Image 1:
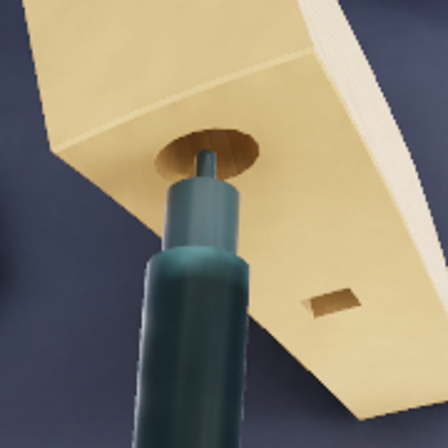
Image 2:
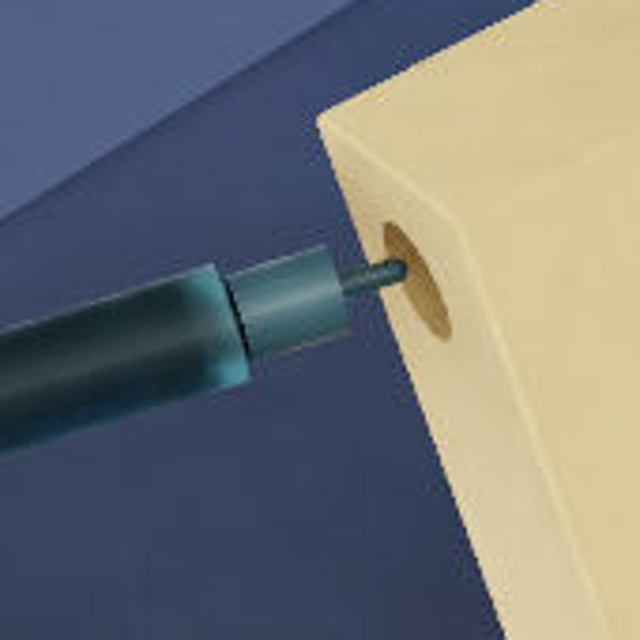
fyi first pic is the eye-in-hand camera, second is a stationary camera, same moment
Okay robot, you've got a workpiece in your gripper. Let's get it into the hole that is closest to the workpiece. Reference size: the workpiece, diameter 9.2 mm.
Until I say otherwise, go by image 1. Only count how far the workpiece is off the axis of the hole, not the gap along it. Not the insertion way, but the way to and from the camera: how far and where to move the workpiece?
1.9 mm farther from the camera

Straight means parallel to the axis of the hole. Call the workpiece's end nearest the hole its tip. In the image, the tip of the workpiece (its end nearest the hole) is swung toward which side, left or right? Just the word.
right
